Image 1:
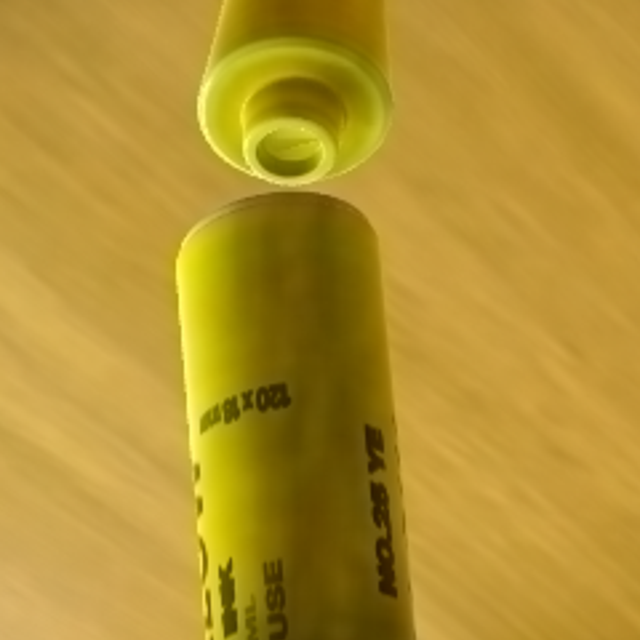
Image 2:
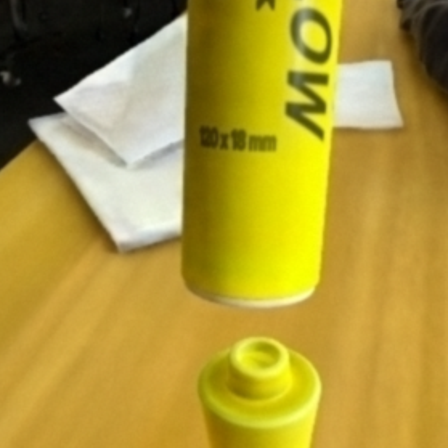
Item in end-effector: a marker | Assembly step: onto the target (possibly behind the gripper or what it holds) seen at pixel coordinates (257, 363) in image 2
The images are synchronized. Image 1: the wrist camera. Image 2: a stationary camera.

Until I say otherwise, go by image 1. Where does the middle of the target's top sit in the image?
[291, 139]
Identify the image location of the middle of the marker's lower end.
[276, 243]
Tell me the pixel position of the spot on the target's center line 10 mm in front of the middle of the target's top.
[284, 216]
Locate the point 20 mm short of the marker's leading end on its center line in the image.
[292, 440]
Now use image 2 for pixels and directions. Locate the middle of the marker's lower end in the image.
[248, 284]
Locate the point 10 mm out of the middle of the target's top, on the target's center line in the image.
[257, 309]
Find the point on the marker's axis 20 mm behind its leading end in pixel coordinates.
[257, 132]
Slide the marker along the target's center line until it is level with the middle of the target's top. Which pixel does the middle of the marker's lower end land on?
[249, 370]
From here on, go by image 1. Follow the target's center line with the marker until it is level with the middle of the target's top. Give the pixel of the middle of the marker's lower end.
[288, 124]
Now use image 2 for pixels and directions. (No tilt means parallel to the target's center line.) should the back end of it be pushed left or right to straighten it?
left
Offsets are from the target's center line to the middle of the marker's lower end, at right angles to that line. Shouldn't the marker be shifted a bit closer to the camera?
No
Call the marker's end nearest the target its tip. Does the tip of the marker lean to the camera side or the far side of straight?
It leans to the camera side, by 14°.
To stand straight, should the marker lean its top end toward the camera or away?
toward
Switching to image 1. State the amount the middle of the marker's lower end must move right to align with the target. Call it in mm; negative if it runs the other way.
0.5
